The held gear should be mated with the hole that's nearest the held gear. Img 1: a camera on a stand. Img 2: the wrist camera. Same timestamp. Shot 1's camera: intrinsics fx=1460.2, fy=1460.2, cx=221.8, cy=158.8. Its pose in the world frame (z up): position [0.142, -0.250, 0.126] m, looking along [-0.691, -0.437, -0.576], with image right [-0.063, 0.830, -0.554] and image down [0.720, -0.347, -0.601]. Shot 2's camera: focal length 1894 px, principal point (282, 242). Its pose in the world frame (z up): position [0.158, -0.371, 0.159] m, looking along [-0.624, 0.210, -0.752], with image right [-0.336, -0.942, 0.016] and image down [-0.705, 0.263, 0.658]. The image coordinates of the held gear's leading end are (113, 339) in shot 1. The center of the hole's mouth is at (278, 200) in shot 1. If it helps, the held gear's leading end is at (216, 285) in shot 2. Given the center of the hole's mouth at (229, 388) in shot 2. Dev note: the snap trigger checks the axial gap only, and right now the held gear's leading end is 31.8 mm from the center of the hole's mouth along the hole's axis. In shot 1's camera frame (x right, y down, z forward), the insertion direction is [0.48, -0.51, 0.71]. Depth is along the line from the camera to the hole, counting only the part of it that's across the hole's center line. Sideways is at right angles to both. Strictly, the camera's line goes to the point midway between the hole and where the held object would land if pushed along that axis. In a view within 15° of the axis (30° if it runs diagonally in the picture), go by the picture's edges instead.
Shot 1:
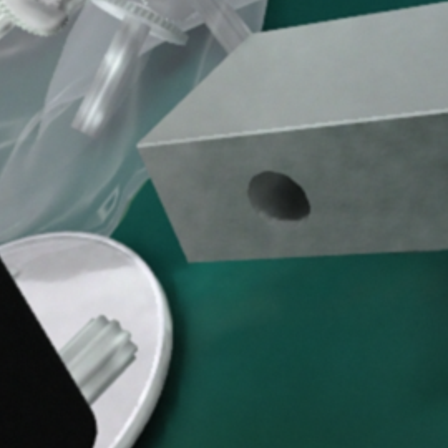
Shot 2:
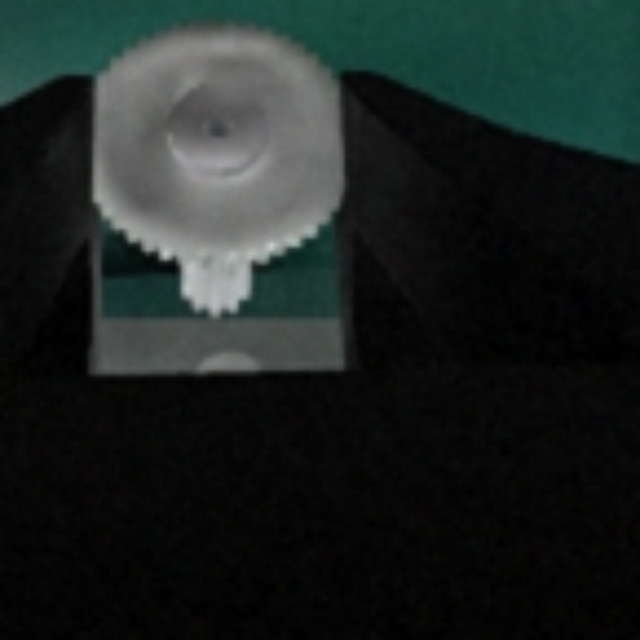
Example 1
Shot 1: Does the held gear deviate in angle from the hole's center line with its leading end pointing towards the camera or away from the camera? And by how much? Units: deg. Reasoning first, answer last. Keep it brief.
If it were straight, the held gear would be seen about 52° from end-on
It's seen about 57° from end-on
Its rear end leans 57 - 52 = 5° away from the camera, so its leading end points towards the camera
So: 5° towards

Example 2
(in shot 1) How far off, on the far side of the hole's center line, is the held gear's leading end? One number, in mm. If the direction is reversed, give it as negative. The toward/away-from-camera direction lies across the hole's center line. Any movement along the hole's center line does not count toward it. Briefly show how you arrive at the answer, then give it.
Shot 1: leading end at (113, 339), hole at (278, 200)
Shot 2: leading end at (216, 285), hole at (229, 388)
Let g be the gap along the axis, d the offset away from shot 1's camera, and s the offset to the right in shot 1
s ≈ -3.7 mm
In shot 1 it looks 21.3 mm out along the axis: 0.7 g + 0.72 d + 0.01 s = 21.3
In shot 2 it looks 0.5 mm across the axis (right is positive): 0.92 d - 0.4 s = 0.5
Solving: g = 31.6 mm, d = -1.1 mm
So: -1.1

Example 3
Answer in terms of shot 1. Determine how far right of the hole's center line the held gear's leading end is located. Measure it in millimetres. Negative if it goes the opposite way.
-3.7
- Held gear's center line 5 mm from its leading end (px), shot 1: (83, 369)
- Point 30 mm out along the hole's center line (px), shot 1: (145, 357)
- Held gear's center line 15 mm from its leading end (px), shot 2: (217, 204)
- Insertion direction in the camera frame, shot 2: [0.05, 0.45, 0.89]
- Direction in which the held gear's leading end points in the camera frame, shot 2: [-0.04, 0.46, 0.89]
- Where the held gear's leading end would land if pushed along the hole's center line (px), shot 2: (240, 420)
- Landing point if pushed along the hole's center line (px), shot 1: (259, 175)
